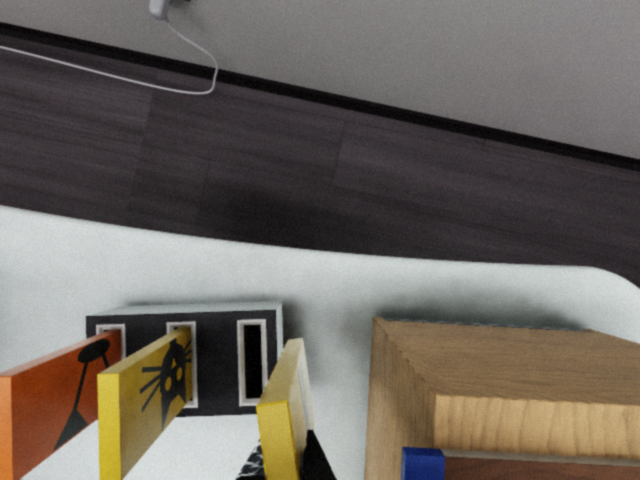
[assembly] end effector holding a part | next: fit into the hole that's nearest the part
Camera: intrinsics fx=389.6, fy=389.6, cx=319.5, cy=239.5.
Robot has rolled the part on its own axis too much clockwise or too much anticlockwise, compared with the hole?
anticlockwise

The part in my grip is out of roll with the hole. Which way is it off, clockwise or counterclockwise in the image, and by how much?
Counterclockwise, by 7°.

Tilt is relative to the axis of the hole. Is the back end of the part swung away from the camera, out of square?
No

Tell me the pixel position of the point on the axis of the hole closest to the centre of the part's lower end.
(246, 373)

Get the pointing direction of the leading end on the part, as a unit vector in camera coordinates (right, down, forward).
[-0.01, 0.10, 0.99]

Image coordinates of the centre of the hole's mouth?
(252, 362)

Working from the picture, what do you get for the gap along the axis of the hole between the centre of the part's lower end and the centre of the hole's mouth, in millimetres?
16.0 mm

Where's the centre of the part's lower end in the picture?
(300, 377)

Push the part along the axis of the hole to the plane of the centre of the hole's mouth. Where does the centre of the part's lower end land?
(302, 366)

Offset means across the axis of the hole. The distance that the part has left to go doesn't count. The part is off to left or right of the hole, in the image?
Right

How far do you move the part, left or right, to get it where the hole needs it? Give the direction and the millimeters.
23.2 mm left
